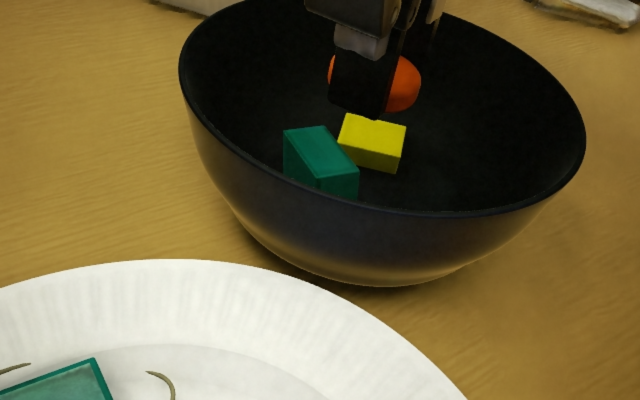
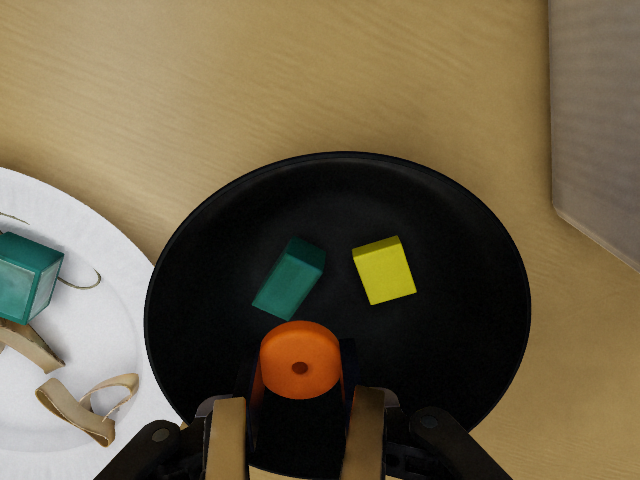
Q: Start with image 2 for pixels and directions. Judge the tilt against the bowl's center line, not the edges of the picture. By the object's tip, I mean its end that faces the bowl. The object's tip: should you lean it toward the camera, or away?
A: away
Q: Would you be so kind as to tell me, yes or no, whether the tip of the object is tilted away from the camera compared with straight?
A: No
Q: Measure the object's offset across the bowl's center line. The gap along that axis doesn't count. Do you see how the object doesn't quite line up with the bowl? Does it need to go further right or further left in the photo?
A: It needs to go further right.
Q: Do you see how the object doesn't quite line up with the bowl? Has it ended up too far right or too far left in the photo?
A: It's ended up too far left.
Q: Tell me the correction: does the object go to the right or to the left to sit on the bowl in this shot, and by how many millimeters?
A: To the right, 17.6 millimeters
